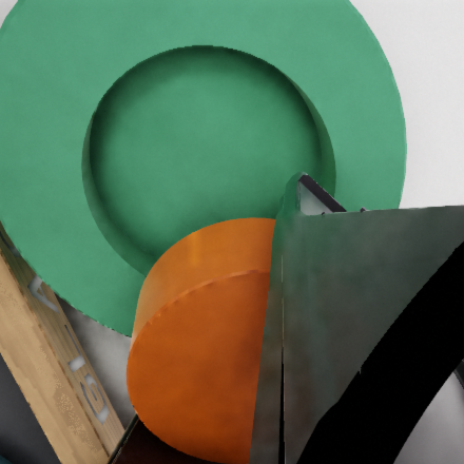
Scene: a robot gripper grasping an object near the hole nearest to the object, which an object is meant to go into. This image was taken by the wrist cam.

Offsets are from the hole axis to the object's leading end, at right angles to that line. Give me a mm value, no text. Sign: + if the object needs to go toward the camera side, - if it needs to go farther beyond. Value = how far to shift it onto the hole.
19
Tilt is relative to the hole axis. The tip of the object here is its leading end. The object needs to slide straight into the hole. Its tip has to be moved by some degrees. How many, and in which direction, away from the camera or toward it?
2 degrees, away from the camera.
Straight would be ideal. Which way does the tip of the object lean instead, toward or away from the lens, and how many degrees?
Toward the lens, 2°
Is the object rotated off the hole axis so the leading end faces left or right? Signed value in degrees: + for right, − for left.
4
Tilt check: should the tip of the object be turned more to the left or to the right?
left
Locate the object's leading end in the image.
[254, 320]
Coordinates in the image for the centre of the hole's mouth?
[217, 188]
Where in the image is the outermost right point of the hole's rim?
[335, 162]
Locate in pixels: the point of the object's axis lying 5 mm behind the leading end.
[257, 339]
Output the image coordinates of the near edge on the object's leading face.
[226, 219]
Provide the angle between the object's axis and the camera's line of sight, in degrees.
36°
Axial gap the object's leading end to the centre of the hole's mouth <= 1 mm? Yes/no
no
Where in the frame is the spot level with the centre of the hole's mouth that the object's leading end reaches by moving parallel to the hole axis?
[246, 293]
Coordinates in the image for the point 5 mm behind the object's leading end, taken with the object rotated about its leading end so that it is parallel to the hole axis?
[259, 338]
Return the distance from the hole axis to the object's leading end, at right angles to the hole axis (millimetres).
19 mm
